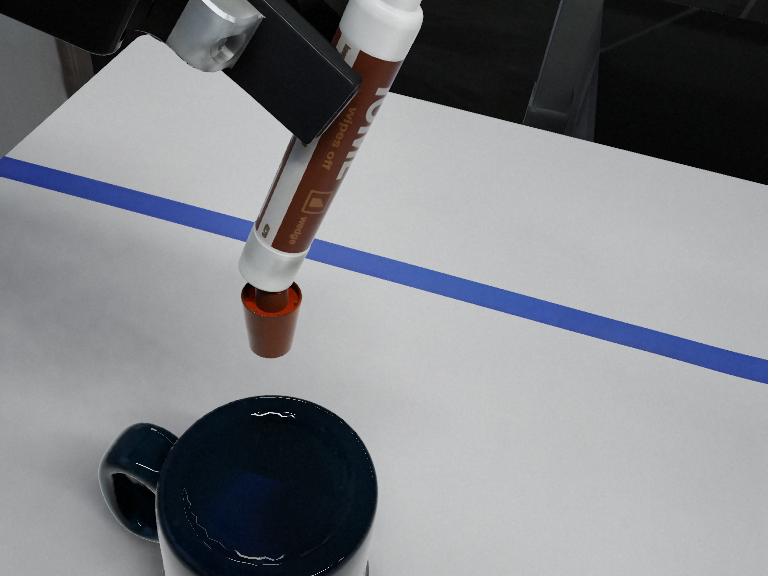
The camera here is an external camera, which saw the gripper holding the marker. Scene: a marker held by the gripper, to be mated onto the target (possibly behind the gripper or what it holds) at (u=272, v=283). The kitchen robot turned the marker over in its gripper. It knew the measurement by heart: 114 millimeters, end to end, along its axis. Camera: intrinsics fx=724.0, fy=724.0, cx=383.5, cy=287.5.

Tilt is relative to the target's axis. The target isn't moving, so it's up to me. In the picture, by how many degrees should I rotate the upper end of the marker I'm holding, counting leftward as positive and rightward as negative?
17°
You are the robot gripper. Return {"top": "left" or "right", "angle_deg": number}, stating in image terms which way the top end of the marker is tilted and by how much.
{"top": "right", "angle_deg": 17}
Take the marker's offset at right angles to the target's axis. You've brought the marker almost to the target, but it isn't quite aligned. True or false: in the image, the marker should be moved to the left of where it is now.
False
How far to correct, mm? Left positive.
-1.9 mm
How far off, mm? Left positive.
1.9 mm
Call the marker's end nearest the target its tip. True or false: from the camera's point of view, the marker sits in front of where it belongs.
False
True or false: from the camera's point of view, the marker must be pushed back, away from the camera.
False
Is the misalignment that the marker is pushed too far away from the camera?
Yes
